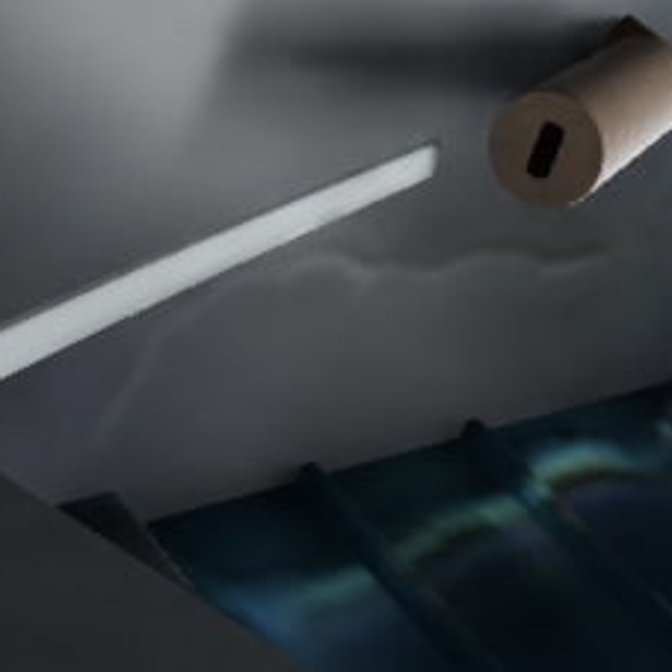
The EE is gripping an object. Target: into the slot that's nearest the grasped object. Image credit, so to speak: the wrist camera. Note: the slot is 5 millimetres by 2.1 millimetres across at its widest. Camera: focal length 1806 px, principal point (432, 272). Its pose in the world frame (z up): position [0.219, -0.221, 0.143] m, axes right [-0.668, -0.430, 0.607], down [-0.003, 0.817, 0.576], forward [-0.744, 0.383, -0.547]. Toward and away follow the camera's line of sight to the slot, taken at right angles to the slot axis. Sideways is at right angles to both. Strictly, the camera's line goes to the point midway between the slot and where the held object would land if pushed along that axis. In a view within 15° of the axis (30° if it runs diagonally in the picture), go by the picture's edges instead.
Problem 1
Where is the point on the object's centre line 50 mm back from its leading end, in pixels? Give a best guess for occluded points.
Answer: (101, 321)
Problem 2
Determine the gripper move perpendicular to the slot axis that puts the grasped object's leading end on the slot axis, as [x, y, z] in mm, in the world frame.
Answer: [-3.6, -5.4, 7.4]
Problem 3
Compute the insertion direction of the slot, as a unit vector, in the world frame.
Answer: [-0.90, 0.00, -0.43]
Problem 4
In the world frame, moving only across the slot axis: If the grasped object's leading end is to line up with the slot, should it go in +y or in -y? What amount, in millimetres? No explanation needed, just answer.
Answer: -y, 5.4 mm
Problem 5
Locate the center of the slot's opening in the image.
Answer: (545, 150)
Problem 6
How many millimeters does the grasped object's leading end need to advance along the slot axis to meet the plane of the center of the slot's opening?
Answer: 1.2 mm
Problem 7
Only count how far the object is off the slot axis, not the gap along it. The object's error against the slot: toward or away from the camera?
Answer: Away
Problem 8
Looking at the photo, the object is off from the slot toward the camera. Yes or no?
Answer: No
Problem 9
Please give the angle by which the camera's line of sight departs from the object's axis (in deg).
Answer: 26.7 deg
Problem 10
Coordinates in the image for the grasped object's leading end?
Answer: (431, 158)
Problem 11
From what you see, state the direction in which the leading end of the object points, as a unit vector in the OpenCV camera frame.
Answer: [0.40, -0.25, 0.88]
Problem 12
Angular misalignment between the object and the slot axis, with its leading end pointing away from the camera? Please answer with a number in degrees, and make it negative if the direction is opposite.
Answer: -3.8
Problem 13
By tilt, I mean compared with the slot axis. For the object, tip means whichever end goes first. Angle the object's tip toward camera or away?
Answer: away
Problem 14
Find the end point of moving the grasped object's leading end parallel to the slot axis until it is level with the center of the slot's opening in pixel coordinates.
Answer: (436, 155)
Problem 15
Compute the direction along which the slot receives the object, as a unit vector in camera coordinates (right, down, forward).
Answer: [0.34, -0.25, 0.91]
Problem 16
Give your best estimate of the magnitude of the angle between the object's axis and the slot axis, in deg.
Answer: 4.1 deg
